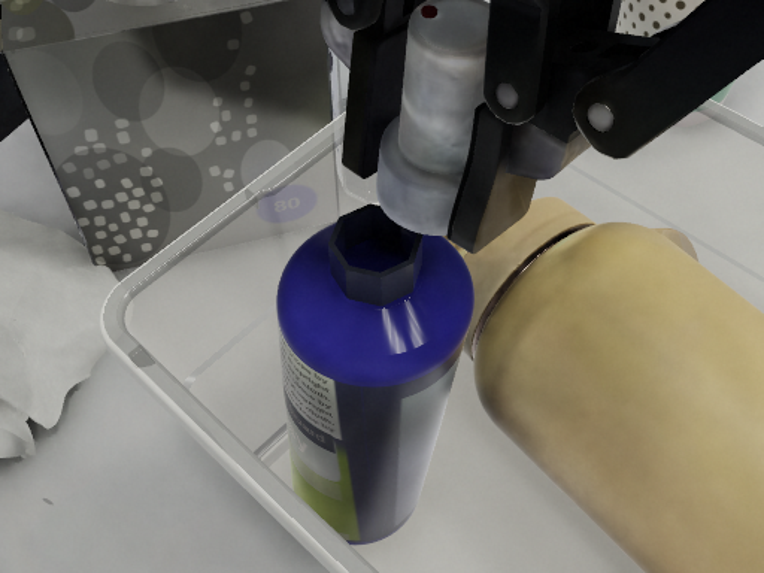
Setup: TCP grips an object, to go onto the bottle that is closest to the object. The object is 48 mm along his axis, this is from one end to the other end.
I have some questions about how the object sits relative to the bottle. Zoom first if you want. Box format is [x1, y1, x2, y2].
[230, 0, 630, 400]
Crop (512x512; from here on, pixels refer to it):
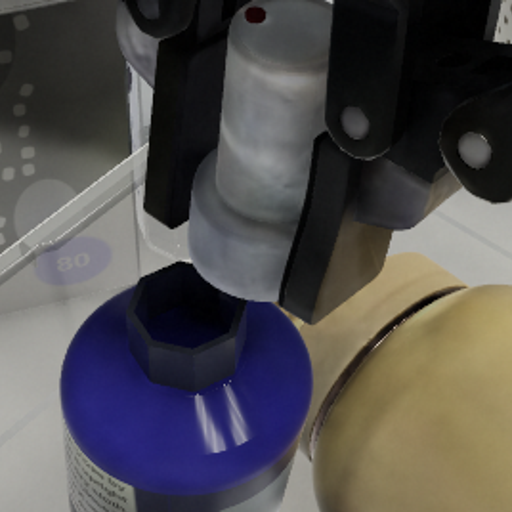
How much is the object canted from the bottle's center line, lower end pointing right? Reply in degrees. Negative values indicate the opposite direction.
-1
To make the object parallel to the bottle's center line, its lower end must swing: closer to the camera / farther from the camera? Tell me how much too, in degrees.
farther, 1°
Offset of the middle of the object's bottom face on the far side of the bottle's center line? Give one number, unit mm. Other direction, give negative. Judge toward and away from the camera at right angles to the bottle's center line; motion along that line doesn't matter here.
5.1
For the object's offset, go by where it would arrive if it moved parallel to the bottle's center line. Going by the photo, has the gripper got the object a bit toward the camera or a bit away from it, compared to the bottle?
A bit away from the camera, 5.1 mm.
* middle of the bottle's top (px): (186, 306)
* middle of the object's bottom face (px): (264, 243)
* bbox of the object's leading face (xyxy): [187, 189, 341, 302]
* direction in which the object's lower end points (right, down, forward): [-0.01, 0.59, 0.80]
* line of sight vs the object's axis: 43°
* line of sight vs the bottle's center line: 39°
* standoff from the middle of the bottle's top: 12.0 mm
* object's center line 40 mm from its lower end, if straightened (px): (273, 68)
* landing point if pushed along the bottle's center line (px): (261, 286)
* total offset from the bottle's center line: 15.0 mm
